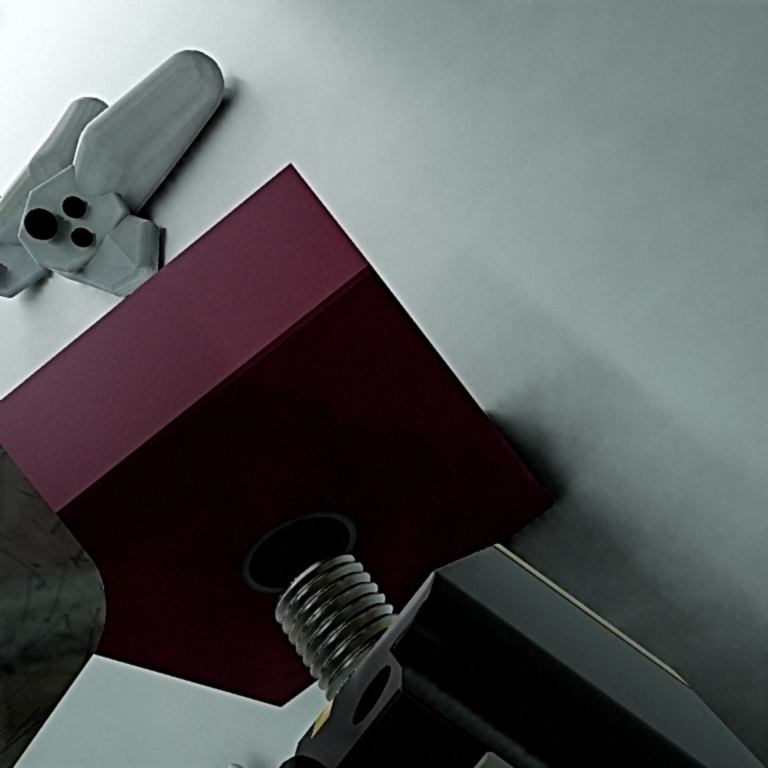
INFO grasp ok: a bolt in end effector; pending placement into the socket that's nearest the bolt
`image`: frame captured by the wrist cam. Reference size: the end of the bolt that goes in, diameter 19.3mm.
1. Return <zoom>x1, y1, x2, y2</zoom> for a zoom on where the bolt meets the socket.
<zoom>180, 490, 400, 710</zoom>
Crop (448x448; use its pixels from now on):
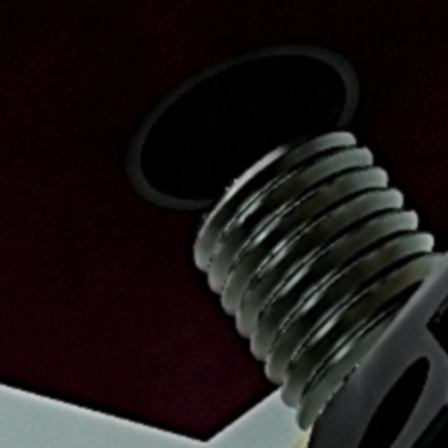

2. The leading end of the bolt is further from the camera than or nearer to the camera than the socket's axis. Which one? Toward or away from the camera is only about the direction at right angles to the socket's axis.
nearer

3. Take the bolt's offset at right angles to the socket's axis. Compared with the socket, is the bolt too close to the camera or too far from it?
Too close

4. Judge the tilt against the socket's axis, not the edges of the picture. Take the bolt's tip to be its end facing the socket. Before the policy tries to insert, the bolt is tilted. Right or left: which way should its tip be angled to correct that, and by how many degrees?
Right, 10 degrees

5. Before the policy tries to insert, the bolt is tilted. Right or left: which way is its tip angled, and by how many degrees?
Left, 10 degrees

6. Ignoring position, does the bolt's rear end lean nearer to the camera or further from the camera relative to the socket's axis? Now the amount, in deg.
further, 11°

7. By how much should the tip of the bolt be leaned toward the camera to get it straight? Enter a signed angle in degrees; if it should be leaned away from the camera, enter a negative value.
-11°
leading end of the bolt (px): [269, 189]
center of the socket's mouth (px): [246, 129]
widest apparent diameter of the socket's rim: 221 px
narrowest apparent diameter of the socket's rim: 120 px
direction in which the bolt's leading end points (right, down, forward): [-0.59, -0.65, 0.48]
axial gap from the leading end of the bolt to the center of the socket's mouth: 9 mm
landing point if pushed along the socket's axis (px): [238, 117]
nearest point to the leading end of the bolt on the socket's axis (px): [276, 201]
